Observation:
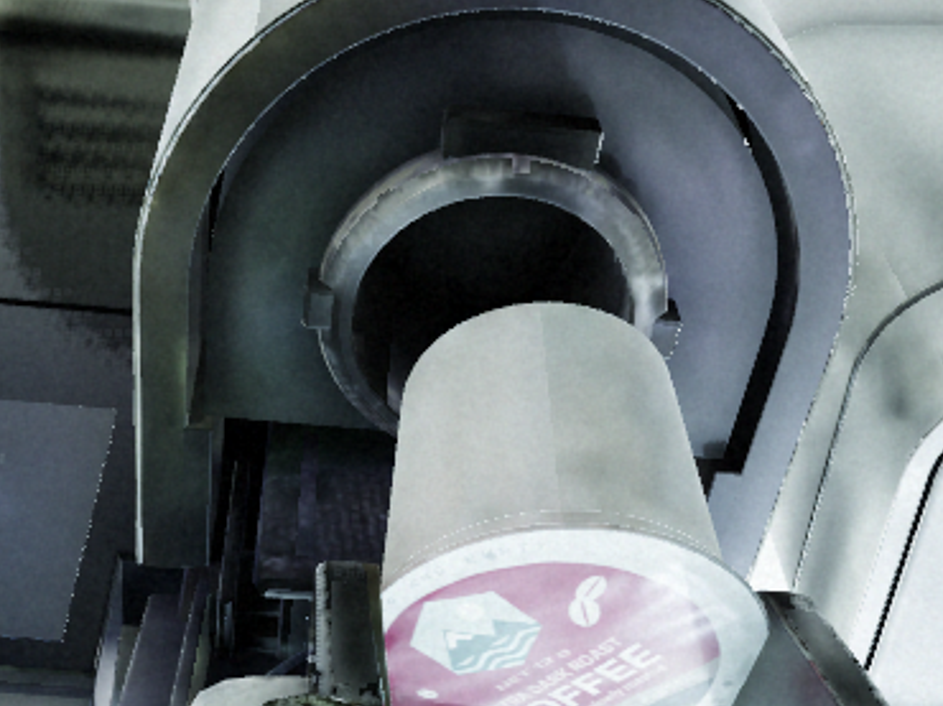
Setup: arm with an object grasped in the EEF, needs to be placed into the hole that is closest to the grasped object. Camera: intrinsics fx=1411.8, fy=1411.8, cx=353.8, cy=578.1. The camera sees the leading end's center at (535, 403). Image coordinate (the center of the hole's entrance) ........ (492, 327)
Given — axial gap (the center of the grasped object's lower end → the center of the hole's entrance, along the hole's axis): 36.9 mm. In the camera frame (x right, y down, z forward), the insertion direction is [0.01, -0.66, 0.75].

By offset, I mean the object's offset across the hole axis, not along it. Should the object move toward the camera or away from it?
away

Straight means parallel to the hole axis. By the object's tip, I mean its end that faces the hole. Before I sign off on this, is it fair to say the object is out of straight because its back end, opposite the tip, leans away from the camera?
Yes

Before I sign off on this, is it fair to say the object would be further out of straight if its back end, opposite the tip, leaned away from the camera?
Yes

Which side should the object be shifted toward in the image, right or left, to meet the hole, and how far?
Left, 5 mm

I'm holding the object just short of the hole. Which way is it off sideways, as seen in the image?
Right.

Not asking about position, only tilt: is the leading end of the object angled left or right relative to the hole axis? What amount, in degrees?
2.4° right

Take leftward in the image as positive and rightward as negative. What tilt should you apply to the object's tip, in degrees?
2.4°
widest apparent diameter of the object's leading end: 270 px
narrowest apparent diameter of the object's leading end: 193 px
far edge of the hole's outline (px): (507, 440)
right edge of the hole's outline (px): (634, 305)
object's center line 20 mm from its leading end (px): (543, 510)
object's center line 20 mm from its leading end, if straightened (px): (548, 491)
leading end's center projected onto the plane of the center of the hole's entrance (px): (516, 271)
